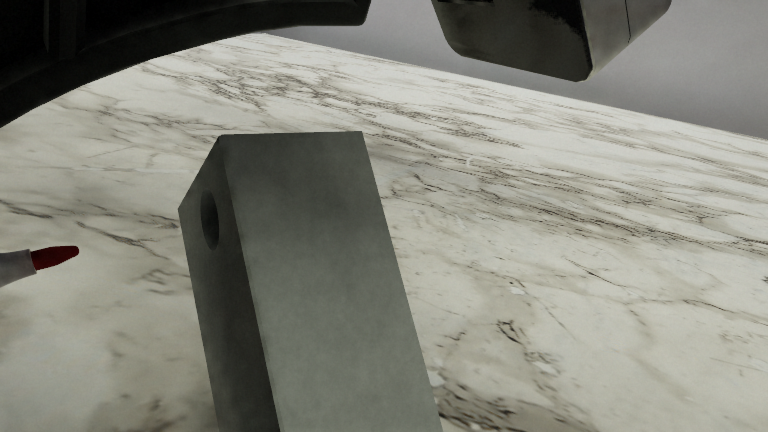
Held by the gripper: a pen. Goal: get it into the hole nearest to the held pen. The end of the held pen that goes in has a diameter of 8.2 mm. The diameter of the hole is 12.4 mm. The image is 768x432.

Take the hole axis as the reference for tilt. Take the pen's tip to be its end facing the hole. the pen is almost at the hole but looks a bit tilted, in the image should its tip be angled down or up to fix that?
its tip should be angled down.

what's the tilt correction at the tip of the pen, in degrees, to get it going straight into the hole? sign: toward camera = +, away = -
-5°

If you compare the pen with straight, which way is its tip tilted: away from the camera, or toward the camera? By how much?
Toward the camera, 5 degrees
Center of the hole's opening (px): (209, 219)
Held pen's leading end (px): (79, 249)
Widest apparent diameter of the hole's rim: 63 px
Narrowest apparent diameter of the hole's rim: 17 px
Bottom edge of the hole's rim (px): (213, 250)
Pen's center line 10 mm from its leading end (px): (12, 266)
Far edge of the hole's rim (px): (201, 220)
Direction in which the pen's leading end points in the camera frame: [0.85, -0.25, 0.45]
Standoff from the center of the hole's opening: 22.9 mm
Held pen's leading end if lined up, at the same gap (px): (77, 233)
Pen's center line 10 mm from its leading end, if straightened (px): (10, 258)
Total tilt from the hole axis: 10°
